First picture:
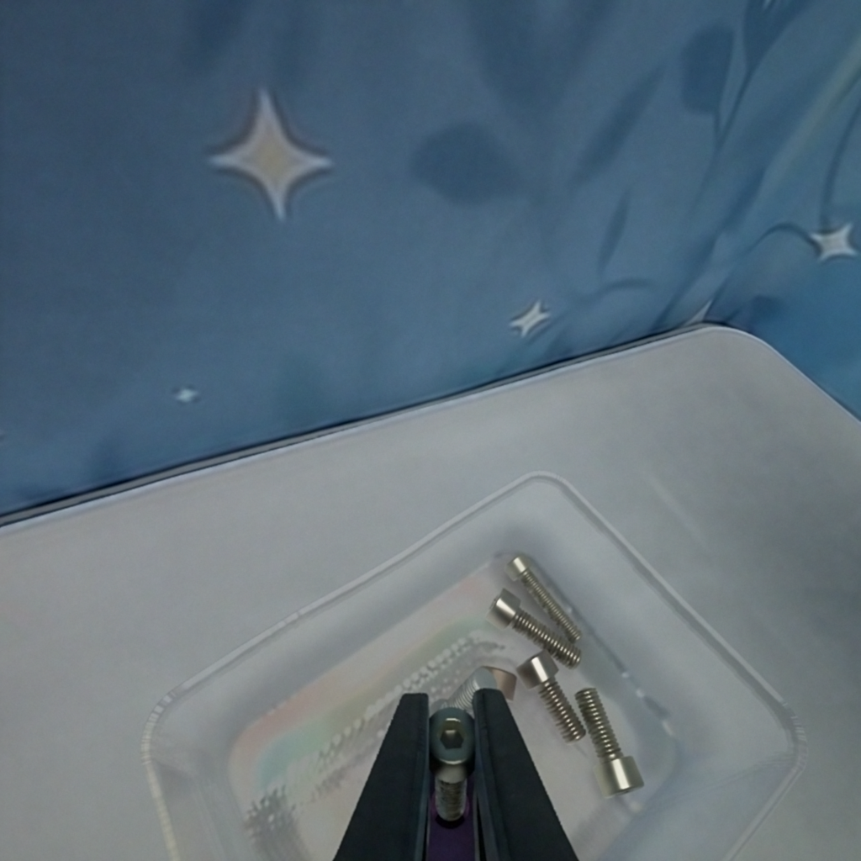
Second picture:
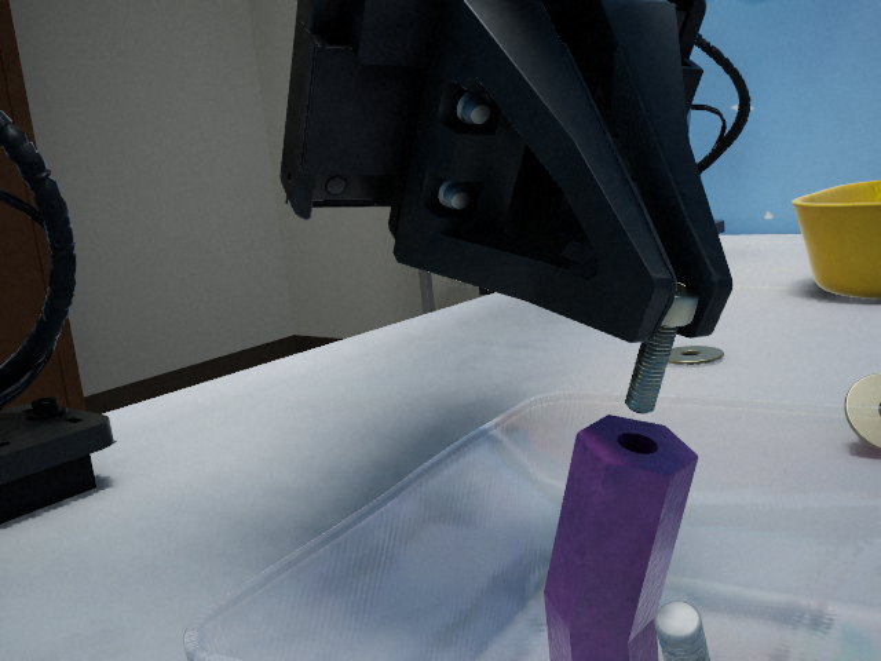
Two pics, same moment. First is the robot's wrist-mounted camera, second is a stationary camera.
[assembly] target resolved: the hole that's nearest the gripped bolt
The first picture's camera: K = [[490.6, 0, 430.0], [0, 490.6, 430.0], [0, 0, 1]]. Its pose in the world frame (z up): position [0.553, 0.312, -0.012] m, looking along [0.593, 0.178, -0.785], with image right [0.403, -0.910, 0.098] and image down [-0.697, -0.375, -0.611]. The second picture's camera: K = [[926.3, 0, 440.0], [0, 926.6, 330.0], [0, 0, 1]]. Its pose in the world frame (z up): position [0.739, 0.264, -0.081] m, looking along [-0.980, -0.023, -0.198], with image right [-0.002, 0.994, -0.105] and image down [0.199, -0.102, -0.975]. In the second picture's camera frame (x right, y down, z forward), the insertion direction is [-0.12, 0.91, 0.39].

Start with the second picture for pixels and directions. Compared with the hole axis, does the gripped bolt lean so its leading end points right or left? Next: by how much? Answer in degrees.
left, 2°
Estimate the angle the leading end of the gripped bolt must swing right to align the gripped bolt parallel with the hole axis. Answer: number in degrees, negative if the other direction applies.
2
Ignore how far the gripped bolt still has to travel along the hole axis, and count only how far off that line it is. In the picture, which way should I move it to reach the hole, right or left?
right
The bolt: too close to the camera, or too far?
Too far
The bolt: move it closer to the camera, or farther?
Closer
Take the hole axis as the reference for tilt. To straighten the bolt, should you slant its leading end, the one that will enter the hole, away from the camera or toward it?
toward
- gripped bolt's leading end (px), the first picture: (450, 804)
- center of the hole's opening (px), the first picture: (449, 805)
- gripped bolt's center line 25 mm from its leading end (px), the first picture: (451, 740)
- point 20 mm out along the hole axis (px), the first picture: (448, 768)
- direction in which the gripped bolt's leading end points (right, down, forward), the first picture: [0.01, 0.85, 0.52]
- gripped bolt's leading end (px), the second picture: (638, 407)
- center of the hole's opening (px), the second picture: (637, 443)
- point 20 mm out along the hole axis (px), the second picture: (658, 353)
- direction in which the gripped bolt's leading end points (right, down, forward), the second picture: [-0.14, 0.88, 0.46]
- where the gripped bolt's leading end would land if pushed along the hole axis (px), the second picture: (631, 438)
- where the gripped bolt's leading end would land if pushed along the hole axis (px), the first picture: (450, 816)
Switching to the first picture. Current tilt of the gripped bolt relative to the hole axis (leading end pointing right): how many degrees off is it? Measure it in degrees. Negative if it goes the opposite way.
-1
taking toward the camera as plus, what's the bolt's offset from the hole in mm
+2.0 mm
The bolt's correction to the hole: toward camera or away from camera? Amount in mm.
Away from camera, 2.0 mm.
